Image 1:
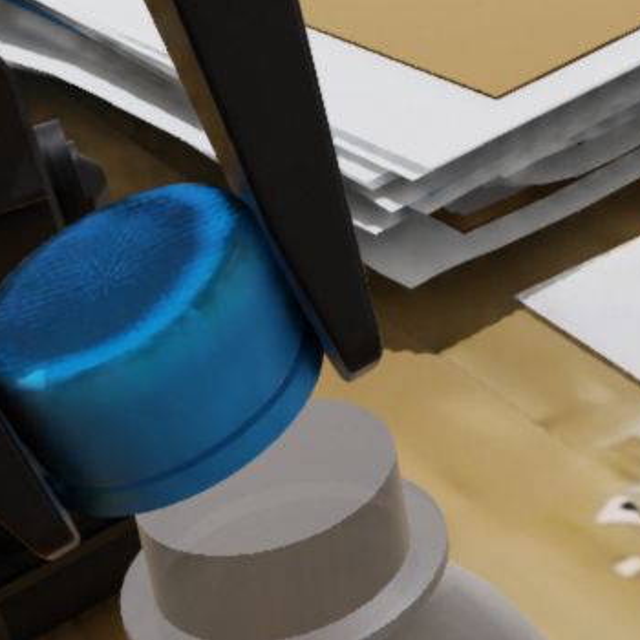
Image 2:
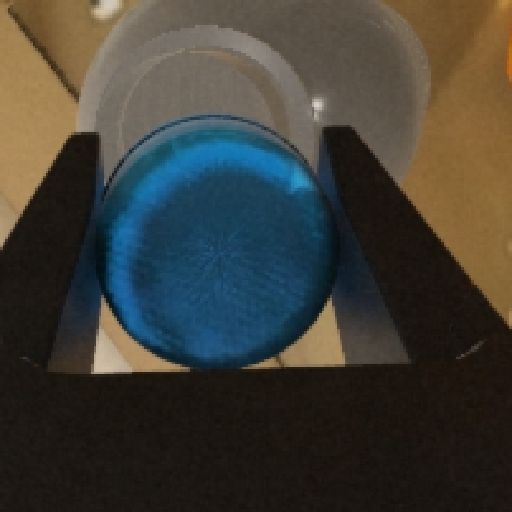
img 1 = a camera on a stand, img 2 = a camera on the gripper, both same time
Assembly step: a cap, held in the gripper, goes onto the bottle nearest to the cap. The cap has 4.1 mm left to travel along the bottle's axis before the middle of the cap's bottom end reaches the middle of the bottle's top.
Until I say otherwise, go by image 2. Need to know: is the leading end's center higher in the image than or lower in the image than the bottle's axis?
Lower
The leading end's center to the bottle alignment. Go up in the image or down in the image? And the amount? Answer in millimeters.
Up, 11.1 mm
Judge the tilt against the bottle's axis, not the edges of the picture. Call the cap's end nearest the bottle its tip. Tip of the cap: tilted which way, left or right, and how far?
12° to the left
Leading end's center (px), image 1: (177, 403)
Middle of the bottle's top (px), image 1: (262, 472)
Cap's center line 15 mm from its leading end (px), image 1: (108, 289)
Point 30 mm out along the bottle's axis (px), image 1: (185, 198)
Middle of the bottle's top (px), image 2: (185, 143)
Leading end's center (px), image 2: (212, 227)
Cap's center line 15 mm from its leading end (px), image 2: (219, 251)
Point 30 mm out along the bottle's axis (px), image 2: (137, 179)
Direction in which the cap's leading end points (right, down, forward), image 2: [-0.04, -0.07, 1.00]
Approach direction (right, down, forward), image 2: [0.18, -0.09, 0.98]
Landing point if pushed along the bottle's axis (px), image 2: (217, 221)
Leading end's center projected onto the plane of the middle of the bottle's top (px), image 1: (188, 437)
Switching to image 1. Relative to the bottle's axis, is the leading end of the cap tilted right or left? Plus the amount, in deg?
Right, 12°
